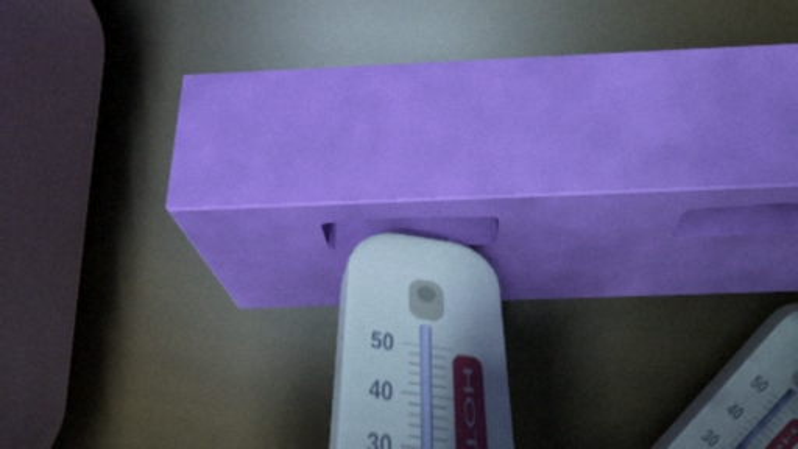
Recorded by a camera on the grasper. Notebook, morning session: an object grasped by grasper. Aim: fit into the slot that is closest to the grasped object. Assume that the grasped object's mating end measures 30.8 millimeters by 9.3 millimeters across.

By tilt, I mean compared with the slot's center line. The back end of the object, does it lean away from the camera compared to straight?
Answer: No

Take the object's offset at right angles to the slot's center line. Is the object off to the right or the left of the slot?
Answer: It's off to the right.

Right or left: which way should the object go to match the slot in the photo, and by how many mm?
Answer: Left, 1.9 mm

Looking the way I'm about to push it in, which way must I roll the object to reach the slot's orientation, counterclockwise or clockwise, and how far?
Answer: Counterclockwise, 17°.

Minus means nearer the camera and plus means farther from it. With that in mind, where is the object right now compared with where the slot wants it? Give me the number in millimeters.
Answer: +1.6 mm

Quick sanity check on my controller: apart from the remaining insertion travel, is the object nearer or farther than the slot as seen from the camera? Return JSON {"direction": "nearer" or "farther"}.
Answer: {"direction": "farther"}

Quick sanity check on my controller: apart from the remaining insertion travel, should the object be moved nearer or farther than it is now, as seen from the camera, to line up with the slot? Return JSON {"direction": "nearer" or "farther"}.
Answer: {"direction": "nearer"}
